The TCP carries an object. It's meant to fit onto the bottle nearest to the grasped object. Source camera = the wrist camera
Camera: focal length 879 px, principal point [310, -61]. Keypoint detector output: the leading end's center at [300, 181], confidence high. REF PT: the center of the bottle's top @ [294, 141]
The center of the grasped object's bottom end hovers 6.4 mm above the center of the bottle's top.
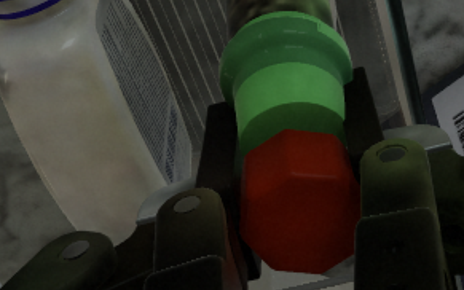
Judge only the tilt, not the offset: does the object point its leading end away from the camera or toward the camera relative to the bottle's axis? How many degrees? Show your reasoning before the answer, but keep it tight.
Leading end at [300, 181]
10 mm back along its center line: [304, 214]
If it were straight, that would be at [305, 224]
The difference has a component of 8.6 px toward the camera
At about 3.4 px/mm, that's 8.6 / 3.4 = 2.5 mm
Its back end leans asin(2.5 / 10) = 14° that way, so its leading end points away from the camera
Answer: 14° away

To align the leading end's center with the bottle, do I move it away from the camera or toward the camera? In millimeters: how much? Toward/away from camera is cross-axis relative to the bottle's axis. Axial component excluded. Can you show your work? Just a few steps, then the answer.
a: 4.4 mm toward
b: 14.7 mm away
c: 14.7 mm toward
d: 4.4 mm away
Leading end at [300, 181], bottle at [294, 141]
Gap along the axis ≈ 6.4 mm
Pushed straight on, it lands at [297, 155]
Its miss has a component of 14.8 px away from the camera
Scale that way ≈ 3.39 px/mm
Offset = 14.8 / 3.39 = 4.4 mm
Answer: a

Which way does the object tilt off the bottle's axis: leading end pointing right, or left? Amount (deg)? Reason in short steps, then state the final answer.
Leading end at [300, 181]
10 mm back along its center line: [304, 214]
If it were straight, that would be at [305, 224]
The difference has a component of 0.3 px left
At about 5.43 px/mm, that's 0.3 / 5.43 = 0.1 mm
Its back end leans asin(0.1 / 10) = 1° that way, so its leading end points right
Answer: 1° right
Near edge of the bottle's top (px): [289, 102]
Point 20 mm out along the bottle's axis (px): [305, 226]
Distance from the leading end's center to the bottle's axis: 4.4 mm
